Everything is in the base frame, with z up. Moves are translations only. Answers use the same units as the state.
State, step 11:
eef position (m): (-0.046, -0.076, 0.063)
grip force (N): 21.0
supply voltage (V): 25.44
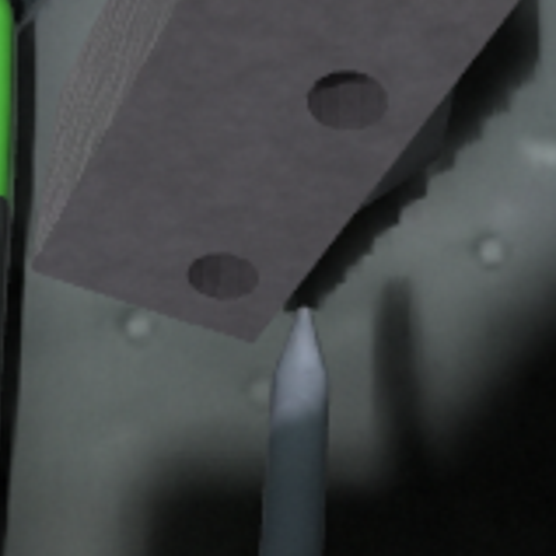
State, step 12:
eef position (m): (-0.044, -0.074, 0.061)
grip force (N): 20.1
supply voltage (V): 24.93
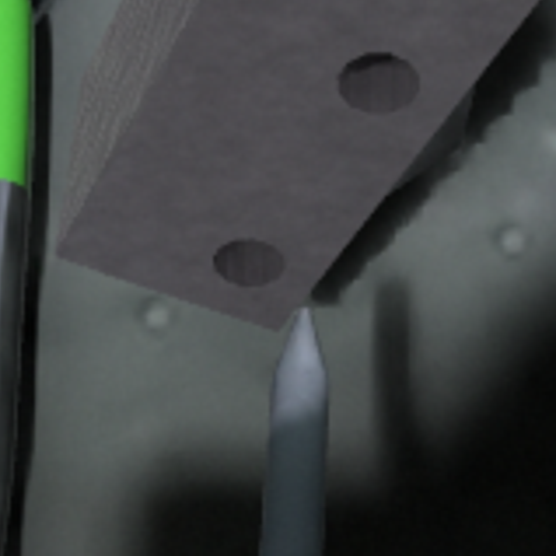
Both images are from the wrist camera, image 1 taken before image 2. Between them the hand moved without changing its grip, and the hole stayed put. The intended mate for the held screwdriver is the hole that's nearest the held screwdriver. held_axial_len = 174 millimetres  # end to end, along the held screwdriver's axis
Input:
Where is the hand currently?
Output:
(-0.044, -0.074, 0.061)
